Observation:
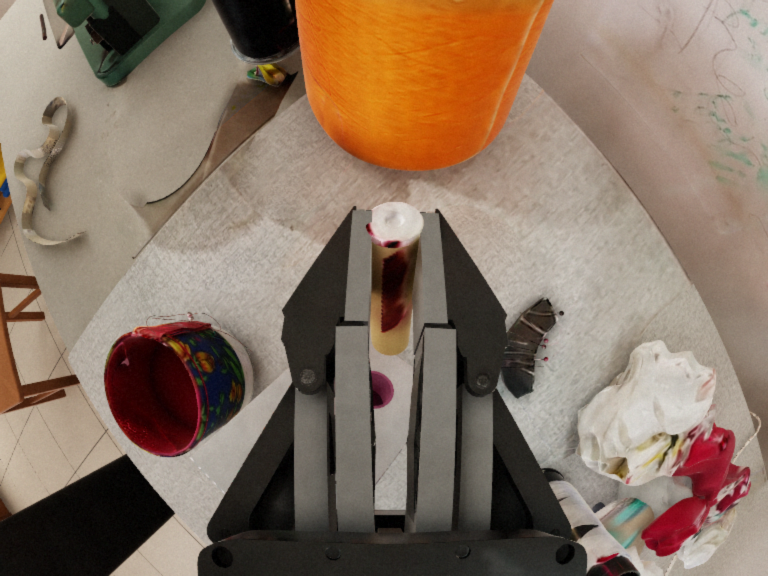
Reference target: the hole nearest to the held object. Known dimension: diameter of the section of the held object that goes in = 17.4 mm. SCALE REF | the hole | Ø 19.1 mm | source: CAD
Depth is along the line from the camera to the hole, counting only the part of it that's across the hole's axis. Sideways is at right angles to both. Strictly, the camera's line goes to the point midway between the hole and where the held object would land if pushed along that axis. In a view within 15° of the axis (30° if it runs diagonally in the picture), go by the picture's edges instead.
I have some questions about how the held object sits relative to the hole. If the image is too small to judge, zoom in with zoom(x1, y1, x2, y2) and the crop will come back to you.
zoom(300, 240, 520, 460)
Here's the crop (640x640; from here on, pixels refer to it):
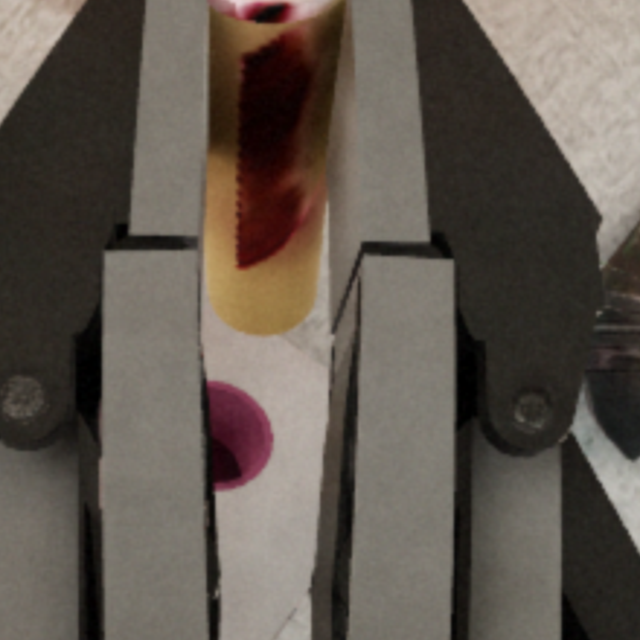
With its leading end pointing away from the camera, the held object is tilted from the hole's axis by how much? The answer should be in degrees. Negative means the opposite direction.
10
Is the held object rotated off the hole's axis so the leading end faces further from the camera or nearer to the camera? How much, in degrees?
10° further
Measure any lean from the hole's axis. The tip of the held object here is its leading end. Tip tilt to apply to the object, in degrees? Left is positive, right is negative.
+10°
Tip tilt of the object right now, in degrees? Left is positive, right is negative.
-10°
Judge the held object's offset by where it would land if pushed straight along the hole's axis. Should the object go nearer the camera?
Yes
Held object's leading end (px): [262, 288]
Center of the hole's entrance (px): [213, 434]
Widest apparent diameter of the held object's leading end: 110 px
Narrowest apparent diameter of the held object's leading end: 95 px
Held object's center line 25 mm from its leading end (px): [265, 198]
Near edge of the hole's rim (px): [193, 477]
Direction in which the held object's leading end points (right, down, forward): [0.00, 0.61, 0.79]
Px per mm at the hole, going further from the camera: 4.8
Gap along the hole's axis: 35 mm
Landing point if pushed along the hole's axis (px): [214, 395]
